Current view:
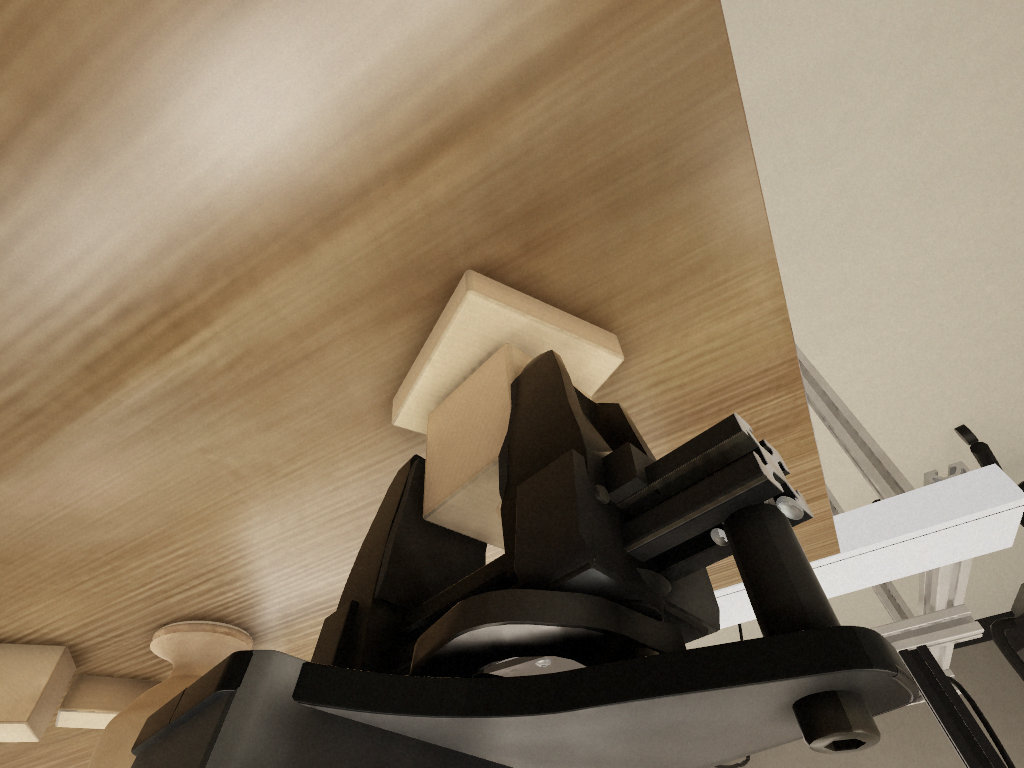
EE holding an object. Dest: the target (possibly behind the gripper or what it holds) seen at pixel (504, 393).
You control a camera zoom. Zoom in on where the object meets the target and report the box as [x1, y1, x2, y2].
[200, 280, 660, 740]
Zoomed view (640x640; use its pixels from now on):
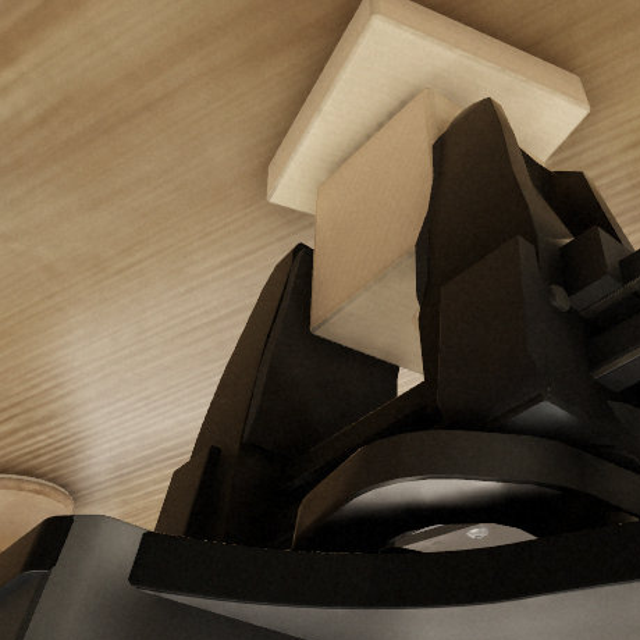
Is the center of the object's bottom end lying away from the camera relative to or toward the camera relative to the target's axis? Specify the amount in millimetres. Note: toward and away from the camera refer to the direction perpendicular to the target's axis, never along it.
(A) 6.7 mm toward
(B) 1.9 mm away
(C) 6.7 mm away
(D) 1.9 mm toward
B
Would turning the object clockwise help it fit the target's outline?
No.
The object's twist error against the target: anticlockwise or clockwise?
The twist error is clockwise.
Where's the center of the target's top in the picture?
(423, 157)
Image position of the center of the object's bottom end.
(431, 176)
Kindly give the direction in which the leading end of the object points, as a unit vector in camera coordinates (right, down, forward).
[-0.09, -0.68, 0.73]
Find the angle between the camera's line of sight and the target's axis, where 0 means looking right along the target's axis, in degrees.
44.3 degrees
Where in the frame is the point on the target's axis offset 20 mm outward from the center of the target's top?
(433, 244)
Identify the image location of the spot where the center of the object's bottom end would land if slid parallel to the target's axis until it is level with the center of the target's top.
(429, 164)
